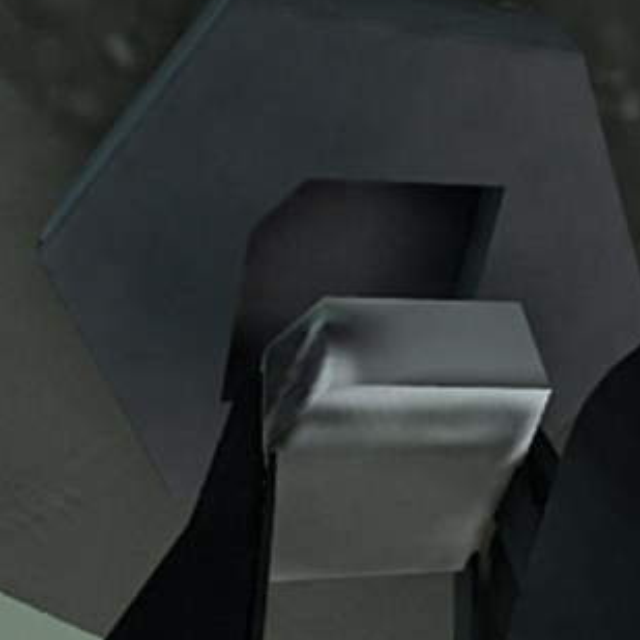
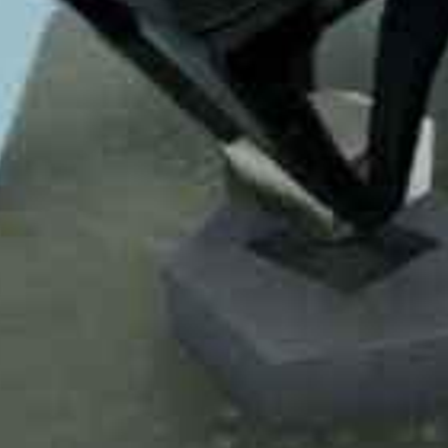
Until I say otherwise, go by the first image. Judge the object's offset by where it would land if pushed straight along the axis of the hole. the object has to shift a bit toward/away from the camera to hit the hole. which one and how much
toward, 7.0 mm
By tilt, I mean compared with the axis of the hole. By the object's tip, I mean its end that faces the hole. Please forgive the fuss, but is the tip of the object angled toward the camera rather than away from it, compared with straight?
Yes
